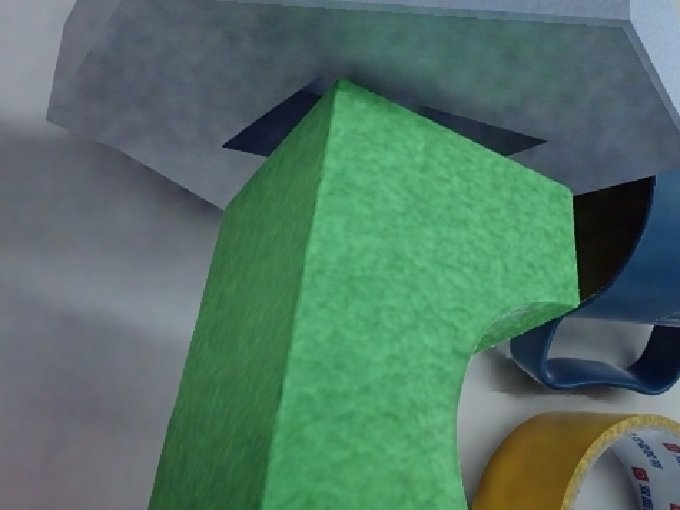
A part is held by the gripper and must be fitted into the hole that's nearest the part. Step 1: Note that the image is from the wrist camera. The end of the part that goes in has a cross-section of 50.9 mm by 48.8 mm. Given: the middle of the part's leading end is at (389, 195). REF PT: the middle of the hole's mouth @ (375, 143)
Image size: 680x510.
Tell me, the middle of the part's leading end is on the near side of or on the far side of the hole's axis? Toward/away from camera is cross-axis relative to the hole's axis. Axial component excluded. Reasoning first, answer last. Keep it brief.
Leading end at (389, 195), hole at (375, 143)
Gap along the axis ≈ 13.0 mm
Pushed straight in, it lands at (393, 132)
Its miss has a component of 12.6 px to the near side
Scale that way ≈ 1.57 px/mm
Offset = 12.6 / 1.57 = 8.0 mm
So: near side
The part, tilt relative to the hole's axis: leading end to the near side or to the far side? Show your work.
If it were straight, the part would be seen about 75° from end-on
It's seen about 56° from end-on
Its rear end leans 75 - 56 = 19° to the near side, so its leading end points to the far side
So: far side
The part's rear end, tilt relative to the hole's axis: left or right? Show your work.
Leading end at (389, 195)
50 mm back along its center line: (358, 455)
If it were straight, that would be at (373, 467)
The difference has a component of 15.8 px left
At about 5.95 px/mm, that's 15.8 / 5.95 = 2.7 mm
Its rear end leans asin(2.7 / 50) = 3° that way, so its leading end points right
So: left
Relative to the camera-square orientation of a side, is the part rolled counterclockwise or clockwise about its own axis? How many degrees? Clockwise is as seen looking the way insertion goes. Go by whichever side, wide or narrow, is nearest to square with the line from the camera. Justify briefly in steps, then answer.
Across its leading end, its midline runs from (274, 144) to (491, 239)
Square to the camera, that would run from (262, 180) to (517, 210)
So it's rolled about 29° clockwise
So: clockwise, 29°
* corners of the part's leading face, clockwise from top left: (339, 73), (573, 188), (425, 281), (223, 201)
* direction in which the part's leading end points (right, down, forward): [0.10, -0.80, 0.59]
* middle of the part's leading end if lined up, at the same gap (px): (371, 204)
